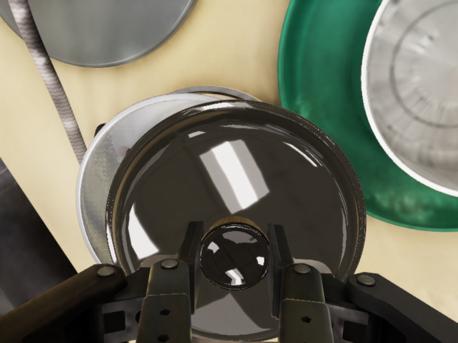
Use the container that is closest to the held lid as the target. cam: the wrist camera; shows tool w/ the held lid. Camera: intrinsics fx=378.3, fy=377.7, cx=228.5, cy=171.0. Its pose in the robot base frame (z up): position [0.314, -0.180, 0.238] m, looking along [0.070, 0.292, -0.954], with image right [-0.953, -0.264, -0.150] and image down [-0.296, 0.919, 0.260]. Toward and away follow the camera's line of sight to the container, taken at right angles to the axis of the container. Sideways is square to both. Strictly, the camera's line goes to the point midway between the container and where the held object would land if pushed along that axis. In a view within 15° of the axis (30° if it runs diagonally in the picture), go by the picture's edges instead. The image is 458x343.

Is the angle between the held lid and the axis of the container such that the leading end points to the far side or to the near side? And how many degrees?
far side, 4 degrees
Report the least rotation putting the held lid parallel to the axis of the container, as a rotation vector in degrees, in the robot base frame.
[-3, 7, 0]
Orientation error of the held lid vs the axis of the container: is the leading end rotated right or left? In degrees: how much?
left, 6 degrees
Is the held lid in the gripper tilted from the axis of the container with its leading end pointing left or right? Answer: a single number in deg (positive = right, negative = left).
-6
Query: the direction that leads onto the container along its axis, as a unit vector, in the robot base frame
[0.00, 0.00, -1.00]
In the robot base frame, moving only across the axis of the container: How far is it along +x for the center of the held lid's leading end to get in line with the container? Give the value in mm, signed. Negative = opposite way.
25.2
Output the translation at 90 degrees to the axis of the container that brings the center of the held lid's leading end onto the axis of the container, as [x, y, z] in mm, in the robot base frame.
[25.2, 6.2, 0.0]
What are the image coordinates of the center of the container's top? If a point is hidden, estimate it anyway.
[187, 216]
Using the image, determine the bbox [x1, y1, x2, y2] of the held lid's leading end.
[106, 100, 365, 340]
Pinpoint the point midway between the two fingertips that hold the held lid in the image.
[235, 244]
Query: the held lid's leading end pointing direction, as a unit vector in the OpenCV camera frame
[0.02, -0.24, 0.97]
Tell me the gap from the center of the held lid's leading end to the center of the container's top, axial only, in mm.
12.1 mm
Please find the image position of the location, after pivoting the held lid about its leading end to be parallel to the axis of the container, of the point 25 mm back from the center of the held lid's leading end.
[226, 255]
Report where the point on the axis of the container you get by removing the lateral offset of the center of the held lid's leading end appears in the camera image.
[181, 225]
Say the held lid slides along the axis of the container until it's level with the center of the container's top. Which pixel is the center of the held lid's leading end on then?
[238, 220]
